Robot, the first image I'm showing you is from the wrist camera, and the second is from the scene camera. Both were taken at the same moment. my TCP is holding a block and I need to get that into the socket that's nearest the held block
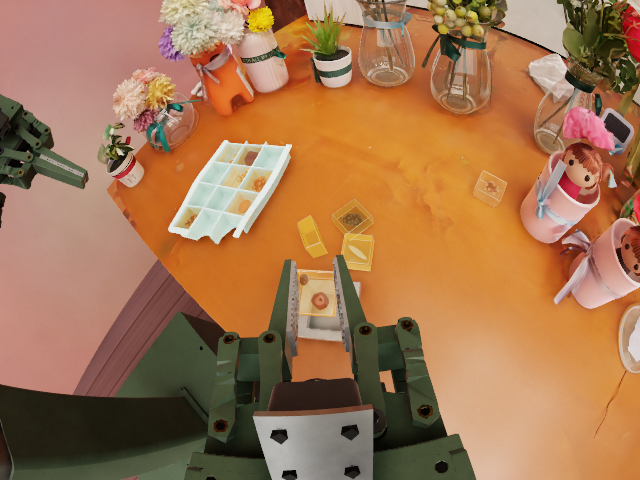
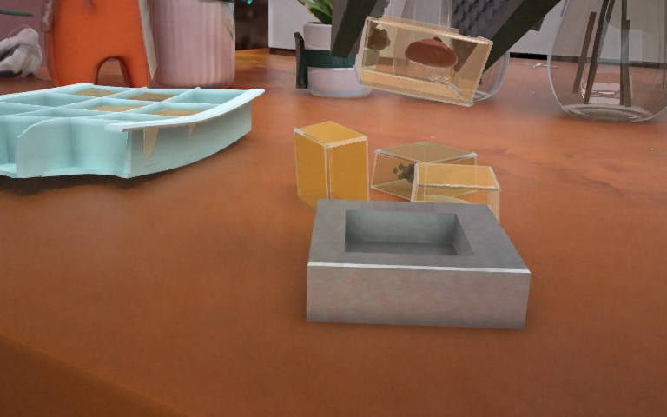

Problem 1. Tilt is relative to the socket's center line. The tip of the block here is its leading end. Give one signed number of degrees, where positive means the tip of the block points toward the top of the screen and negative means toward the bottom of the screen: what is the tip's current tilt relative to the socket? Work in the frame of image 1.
2
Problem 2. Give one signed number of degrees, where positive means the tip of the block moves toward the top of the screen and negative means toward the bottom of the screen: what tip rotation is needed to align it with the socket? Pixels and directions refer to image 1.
-2
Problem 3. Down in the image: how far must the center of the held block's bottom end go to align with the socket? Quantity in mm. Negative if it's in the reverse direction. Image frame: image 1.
+4
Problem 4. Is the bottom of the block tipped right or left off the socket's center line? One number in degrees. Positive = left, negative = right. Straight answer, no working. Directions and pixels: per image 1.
+9
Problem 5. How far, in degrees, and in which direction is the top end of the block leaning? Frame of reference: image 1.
9° to the right
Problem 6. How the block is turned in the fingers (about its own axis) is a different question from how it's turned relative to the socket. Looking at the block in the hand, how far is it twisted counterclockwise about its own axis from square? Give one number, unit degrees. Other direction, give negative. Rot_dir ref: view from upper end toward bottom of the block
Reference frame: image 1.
-9
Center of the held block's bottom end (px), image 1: (316, 296)
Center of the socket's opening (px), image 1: (326, 310)
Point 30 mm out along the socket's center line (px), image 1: (319, 303)
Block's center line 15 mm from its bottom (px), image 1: (315, 292)
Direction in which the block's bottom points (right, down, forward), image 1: [0.04, 0.40, 0.92]
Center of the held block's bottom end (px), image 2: (408, 87)
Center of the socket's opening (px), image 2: (404, 230)
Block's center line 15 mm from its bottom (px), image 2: (421, 27)
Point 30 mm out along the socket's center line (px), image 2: (411, 119)
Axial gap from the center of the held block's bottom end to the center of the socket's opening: 37 mm
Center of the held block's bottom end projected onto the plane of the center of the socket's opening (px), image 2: (400, 226)
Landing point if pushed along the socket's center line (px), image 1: (325, 306)
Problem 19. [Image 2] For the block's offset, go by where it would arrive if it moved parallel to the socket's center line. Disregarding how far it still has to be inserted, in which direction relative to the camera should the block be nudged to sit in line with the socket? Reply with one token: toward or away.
toward
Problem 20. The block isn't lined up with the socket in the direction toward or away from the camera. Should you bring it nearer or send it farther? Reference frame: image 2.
Nearer
